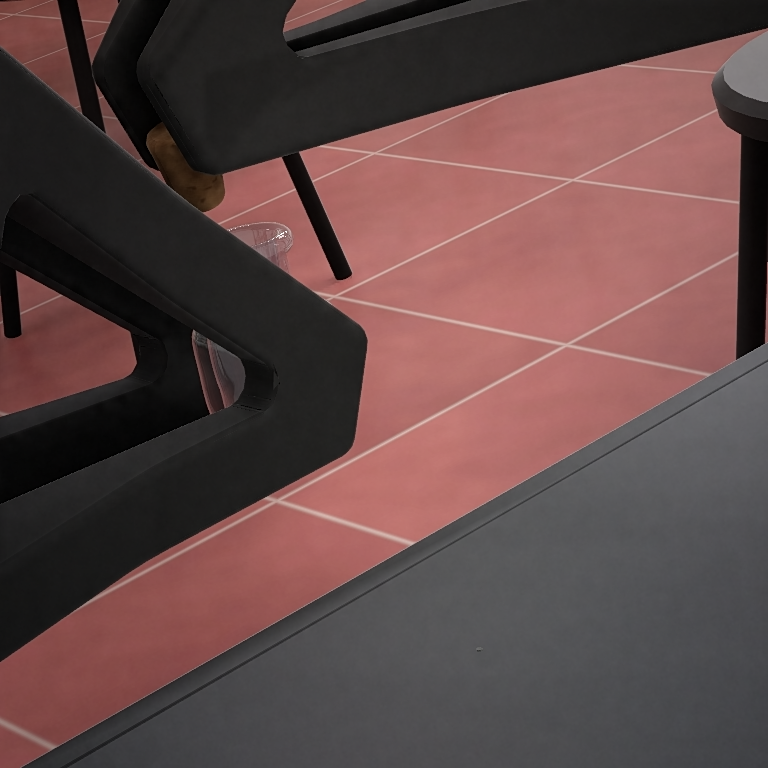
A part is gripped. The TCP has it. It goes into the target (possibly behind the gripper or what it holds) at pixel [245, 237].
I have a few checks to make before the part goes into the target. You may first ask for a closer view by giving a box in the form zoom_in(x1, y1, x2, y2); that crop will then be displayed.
zoom_in(120, 100, 340, 320)
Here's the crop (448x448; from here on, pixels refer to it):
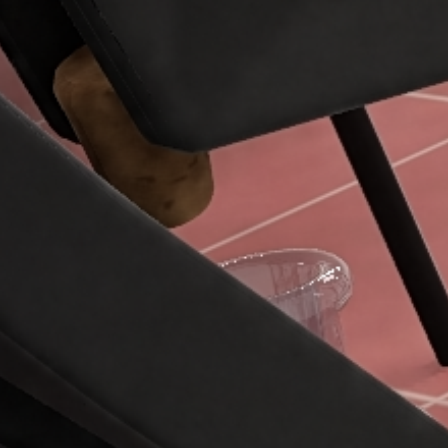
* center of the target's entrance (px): (256, 279)
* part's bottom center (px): (168, 213)
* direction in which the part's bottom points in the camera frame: [0.21, 0.83, 0.51]
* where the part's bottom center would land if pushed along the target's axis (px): (194, 316)
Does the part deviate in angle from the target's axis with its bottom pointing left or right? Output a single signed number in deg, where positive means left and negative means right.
-2
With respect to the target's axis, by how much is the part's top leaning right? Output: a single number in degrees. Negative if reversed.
-2
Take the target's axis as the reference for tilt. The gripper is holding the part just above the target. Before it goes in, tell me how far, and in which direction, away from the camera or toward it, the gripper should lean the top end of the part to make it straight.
10 degrees, away from the camera
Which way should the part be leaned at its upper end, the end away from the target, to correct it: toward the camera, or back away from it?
Back away from it
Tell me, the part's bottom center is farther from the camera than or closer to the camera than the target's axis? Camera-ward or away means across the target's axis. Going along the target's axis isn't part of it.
closer
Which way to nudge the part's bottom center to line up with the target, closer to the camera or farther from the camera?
farther
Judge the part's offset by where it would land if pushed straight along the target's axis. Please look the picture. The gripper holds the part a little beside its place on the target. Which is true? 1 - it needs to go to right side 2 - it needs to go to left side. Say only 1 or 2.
1
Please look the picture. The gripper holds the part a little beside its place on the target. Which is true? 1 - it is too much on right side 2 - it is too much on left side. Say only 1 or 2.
2
